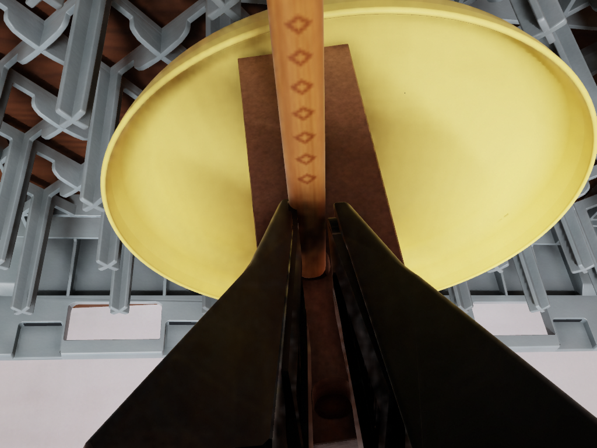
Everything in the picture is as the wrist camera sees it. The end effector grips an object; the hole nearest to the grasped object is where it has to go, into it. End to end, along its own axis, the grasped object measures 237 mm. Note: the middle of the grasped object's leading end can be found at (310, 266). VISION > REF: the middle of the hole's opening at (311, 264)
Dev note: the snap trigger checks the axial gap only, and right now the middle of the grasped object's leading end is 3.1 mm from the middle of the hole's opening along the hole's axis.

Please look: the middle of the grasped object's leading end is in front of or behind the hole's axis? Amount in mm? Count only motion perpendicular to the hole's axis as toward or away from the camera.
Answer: 2 mm in front
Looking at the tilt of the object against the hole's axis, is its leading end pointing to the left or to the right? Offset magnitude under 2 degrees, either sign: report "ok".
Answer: ok
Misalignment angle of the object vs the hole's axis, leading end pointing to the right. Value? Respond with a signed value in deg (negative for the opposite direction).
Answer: -1
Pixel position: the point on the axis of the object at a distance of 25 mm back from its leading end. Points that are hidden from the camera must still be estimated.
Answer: (307, 208)
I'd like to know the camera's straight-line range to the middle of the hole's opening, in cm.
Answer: 14.8 cm
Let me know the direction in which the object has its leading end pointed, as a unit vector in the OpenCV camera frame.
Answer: [0.05, 0.54, 0.84]
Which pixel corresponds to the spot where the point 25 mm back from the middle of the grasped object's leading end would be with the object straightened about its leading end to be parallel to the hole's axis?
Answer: (305, 208)
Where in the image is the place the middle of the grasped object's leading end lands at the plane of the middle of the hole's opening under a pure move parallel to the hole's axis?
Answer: (311, 272)
